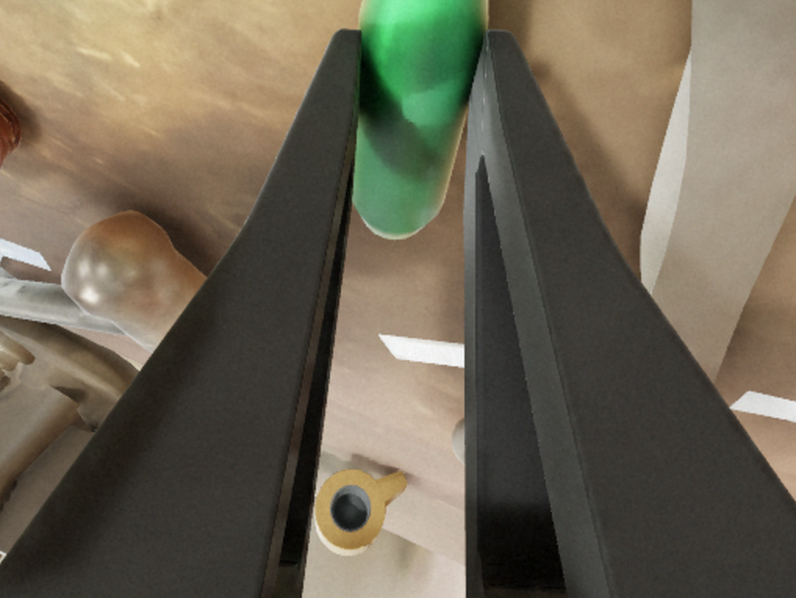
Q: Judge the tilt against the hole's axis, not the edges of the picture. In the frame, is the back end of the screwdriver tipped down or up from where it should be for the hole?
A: down
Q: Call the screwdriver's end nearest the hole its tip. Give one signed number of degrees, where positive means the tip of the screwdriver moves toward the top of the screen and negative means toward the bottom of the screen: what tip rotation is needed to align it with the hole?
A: -3
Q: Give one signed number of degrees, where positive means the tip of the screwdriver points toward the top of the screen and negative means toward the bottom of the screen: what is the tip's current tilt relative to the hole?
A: 3
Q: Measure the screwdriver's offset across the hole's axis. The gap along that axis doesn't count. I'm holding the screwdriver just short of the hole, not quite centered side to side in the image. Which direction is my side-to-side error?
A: Leftward.
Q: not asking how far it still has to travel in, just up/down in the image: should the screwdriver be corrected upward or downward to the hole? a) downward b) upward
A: a
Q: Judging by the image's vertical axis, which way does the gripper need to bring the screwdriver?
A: Down
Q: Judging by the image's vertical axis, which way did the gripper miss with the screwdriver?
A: Up
